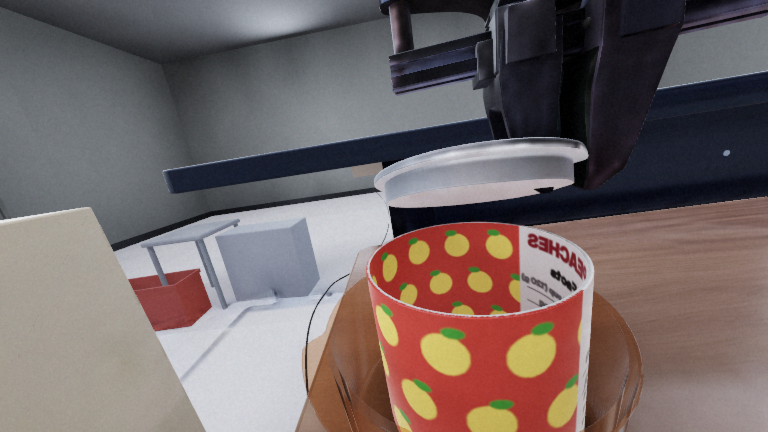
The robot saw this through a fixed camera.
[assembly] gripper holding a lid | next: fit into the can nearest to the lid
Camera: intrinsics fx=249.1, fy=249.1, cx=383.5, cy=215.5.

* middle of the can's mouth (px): (464, 252)
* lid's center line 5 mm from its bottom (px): (468, 184)
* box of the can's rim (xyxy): [369, 222, 587, 315]
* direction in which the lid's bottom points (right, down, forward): [0.08, 1.00, -0.06]
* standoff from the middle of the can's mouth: 13.6 mm
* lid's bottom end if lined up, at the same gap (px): (461, 210)
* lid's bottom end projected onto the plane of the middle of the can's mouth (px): (471, 234)
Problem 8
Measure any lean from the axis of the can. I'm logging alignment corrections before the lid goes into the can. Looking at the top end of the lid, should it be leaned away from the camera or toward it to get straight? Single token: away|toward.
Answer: toward
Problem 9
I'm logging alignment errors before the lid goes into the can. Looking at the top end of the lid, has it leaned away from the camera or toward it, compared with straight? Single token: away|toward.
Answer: away
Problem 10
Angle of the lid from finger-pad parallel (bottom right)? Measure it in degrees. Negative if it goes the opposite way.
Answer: -0.1
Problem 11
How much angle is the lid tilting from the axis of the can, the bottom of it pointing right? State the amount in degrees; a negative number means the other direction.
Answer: 1.2
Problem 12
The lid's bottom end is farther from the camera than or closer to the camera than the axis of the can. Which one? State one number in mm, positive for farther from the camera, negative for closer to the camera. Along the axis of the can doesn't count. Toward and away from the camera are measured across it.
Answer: 15.7
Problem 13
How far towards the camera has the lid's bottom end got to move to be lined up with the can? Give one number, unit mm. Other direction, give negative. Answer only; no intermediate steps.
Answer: 15.7
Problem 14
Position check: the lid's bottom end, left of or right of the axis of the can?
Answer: right
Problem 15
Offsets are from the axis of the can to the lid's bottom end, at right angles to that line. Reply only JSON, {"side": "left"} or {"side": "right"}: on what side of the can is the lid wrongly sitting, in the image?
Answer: {"side": "right"}
